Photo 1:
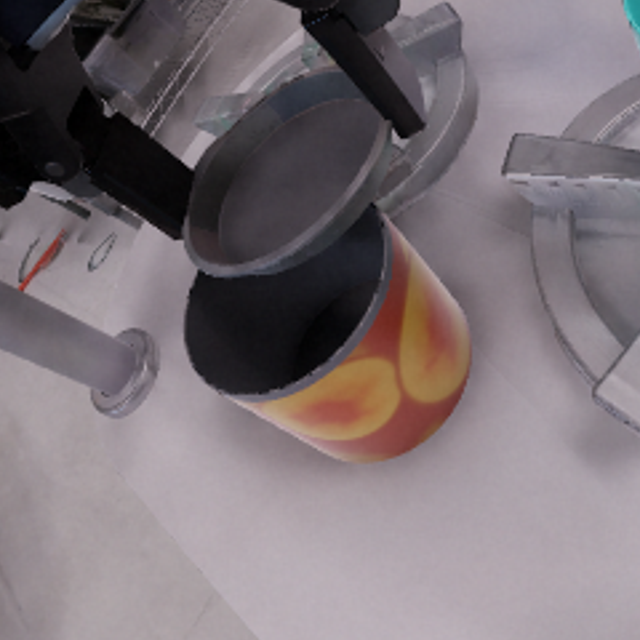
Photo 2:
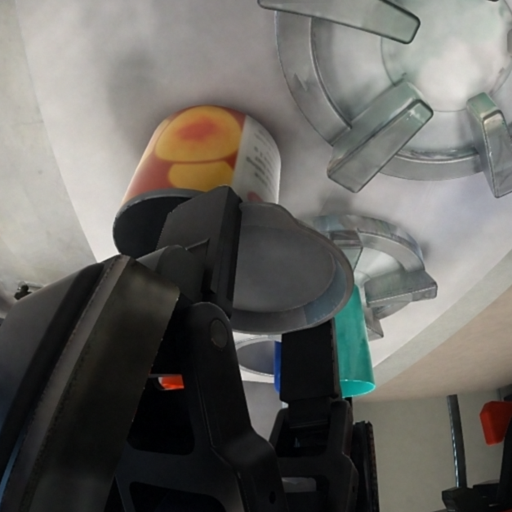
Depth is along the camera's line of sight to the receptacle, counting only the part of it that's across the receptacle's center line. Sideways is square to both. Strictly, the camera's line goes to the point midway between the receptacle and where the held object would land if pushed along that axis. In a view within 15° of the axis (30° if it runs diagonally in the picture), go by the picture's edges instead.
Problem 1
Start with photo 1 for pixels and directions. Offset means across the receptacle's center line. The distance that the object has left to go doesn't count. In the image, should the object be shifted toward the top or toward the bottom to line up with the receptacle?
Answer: Toward the bottom
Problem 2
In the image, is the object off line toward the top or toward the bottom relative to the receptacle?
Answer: Toward the top
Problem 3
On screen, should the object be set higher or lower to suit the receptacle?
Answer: lower
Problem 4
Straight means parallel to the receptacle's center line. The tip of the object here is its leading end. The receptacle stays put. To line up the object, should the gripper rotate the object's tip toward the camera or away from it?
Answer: Rotate the tip 4° away from the camera.
